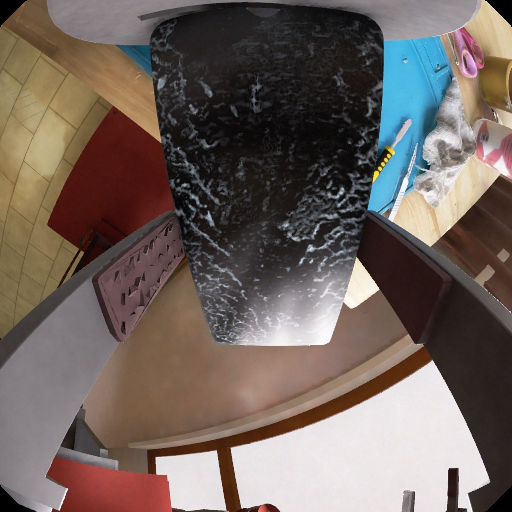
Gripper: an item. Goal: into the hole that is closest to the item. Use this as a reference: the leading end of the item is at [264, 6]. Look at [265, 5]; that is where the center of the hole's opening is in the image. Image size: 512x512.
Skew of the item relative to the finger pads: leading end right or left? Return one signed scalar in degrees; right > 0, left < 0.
-1
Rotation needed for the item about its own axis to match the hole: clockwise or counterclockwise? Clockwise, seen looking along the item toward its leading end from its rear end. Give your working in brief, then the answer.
Across its leading end, its midline runs from [159, 22] to [371, 16]
Matched to the hole, that would run from [152, 16] to [360, 21]
So it's rolled about 13° counterclockwise
Final answer: Clockwise
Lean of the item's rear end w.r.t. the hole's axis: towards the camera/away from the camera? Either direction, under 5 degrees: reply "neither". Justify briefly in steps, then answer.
If it were straight, the item would be seen about 68° from end-on
It's seen about 67° from end-on
Its rear end leans 68 - 67 = 1° towards the camera, so its leading end points away from the camera
Final answer: neither
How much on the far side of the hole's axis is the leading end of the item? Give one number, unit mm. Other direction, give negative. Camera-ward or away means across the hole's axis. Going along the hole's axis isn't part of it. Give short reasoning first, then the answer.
Leading end at [264, 6], hole at [265, 5]
Gap along the axis ≈ 1.1 mm
Pushed straight in, it lands at [264, 3]
Its miss has a component of 2.1 px towards the camera
Scale that way ≈ 1.05 px/mm
Offset = 2.1 / 1.05 = 2.0 mm
Final answer: -2.0
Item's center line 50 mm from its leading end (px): [270, 152]
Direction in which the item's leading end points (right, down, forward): [-0.04, -0.79, -0.61]
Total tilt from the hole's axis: 1 degree
